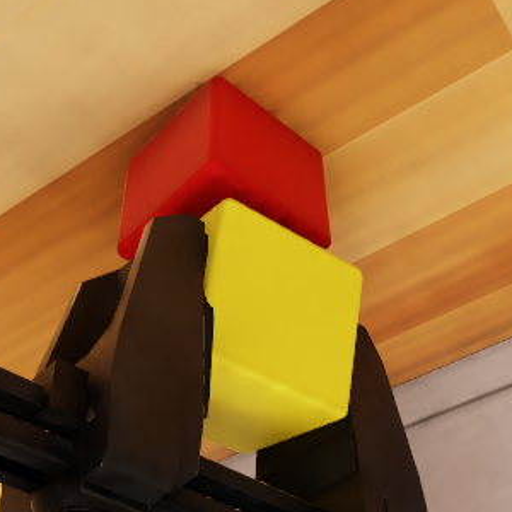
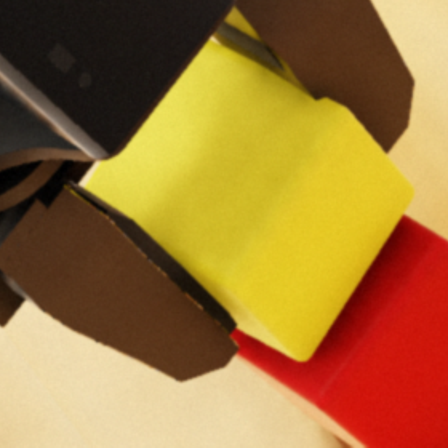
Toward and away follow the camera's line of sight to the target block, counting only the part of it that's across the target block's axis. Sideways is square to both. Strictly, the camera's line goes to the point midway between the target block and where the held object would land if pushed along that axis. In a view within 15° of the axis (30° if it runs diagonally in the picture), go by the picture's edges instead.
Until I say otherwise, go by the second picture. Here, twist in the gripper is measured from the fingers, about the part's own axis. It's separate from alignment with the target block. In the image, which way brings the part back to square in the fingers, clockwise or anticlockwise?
clockwise

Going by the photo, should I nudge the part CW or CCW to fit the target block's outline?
Nudge it 6° CW.

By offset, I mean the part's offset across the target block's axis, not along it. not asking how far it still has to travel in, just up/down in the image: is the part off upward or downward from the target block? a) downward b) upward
b

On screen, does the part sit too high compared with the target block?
Yes

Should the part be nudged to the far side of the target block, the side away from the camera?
No

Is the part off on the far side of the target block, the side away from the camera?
Yes

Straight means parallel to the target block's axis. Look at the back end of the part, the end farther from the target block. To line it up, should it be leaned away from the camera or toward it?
Away

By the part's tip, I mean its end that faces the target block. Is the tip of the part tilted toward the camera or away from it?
away
